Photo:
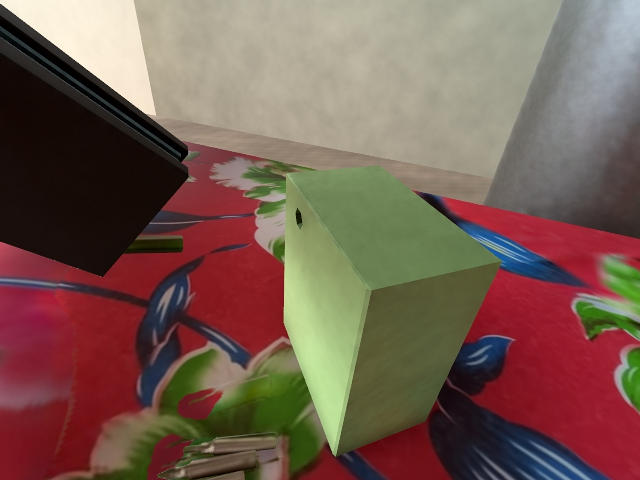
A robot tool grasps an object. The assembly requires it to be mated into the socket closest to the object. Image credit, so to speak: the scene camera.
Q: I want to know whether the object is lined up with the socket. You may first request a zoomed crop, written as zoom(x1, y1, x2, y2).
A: zoom(130, 110, 400, 380)
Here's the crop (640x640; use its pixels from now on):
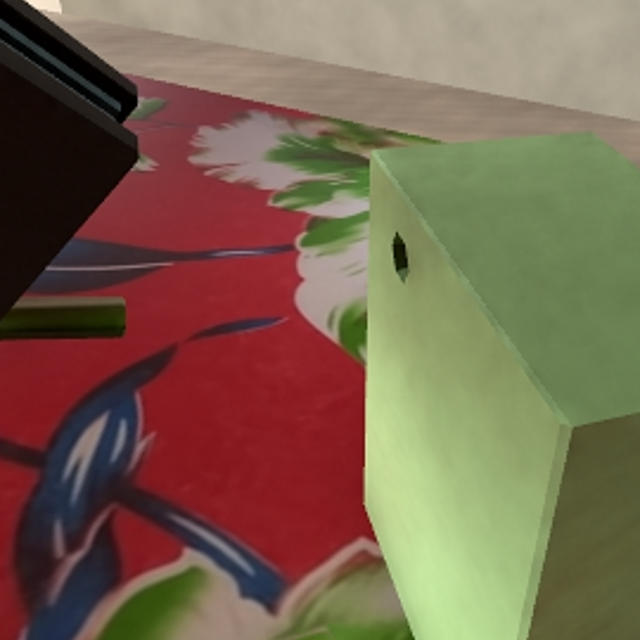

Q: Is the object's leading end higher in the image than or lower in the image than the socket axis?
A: lower

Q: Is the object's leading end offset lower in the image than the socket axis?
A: yes

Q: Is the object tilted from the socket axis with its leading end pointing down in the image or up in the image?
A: down

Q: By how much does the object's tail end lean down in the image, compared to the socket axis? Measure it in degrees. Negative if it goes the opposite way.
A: -8.0

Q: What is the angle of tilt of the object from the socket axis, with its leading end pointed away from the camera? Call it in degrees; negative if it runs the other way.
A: 4.7

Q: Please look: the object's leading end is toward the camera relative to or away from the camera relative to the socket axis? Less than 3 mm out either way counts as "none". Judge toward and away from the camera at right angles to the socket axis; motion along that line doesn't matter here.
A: none
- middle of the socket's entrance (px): (400, 257)
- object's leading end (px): (125, 317)
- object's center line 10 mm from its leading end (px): (17, 318)
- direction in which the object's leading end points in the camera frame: [0.91, -0.01, 0.41]
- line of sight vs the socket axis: 73.5°
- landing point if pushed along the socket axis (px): (399, 278)
